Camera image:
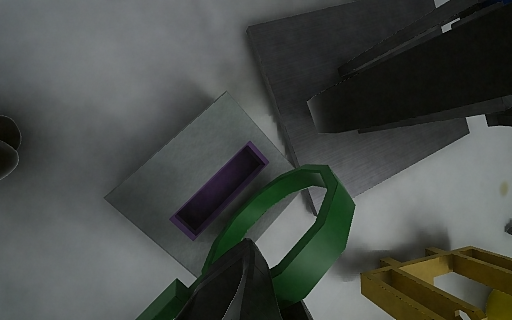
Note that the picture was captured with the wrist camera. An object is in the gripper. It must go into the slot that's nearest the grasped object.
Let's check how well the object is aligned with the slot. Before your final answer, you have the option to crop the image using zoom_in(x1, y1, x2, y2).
zoom_in(80, 70, 330, 320)
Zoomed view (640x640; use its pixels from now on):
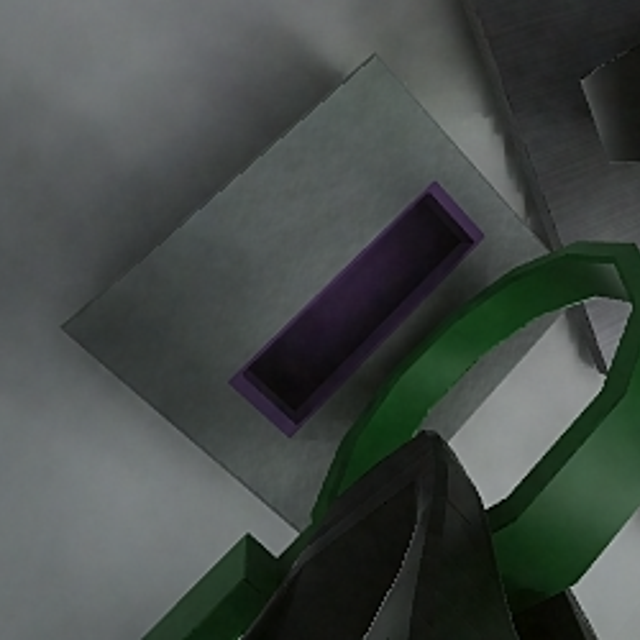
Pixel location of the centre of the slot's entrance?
(365, 304)
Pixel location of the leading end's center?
(435, 361)
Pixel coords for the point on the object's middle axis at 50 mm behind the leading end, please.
(521, 426)
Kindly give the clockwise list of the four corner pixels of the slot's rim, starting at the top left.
(240, 374), (428, 191), (475, 242), (297, 425)
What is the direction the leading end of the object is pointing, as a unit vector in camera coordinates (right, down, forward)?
[-0.29, 0.01, 0.96]
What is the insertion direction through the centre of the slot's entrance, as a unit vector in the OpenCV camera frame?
[-0.30, 0.01, 0.95]
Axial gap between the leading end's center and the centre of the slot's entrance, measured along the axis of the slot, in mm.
Unclear from nearly end-on: about 0 to 6 mm. A look from the side would settle it.
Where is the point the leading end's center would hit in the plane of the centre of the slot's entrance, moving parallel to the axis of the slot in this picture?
(431, 358)
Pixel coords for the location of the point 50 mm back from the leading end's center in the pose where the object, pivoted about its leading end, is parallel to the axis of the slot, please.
(524, 427)
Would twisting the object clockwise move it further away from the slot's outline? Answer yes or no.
Yes
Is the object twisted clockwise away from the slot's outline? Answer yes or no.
Yes
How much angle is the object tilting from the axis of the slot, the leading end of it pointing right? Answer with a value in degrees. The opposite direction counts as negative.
0.6
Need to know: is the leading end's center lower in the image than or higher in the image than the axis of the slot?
lower
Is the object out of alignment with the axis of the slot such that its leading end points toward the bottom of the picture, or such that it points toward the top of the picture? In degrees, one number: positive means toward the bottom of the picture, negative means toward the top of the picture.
0.2
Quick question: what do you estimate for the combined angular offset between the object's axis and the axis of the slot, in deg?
0.6°
